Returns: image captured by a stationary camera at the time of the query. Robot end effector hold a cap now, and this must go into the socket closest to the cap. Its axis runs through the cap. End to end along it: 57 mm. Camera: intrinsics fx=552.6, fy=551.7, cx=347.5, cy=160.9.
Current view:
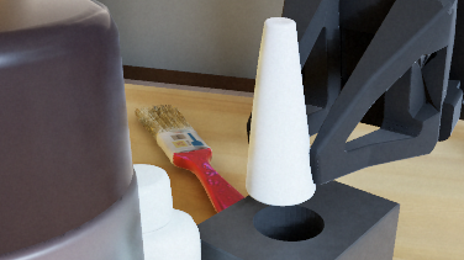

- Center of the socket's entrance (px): (288, 221)
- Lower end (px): (280, 188)
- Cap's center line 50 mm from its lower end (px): (280, 43)
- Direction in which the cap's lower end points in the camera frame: [-0.06, 0.87, 0.49]
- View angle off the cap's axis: 58°
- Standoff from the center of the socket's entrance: 10 mm
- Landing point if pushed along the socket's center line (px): (279, 213)
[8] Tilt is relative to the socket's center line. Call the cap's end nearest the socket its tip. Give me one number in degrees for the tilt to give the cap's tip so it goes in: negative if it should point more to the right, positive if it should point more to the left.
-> +2°
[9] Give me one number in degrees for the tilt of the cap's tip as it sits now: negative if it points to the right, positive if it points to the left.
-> -2°
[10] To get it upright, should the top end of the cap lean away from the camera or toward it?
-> away
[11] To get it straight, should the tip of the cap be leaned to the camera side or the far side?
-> Lean it 4° to the camera side.
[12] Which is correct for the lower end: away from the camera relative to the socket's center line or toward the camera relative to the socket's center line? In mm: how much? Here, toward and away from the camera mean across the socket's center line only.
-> Away, 5 mm
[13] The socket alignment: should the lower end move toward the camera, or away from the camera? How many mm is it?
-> Toward, 5 mm
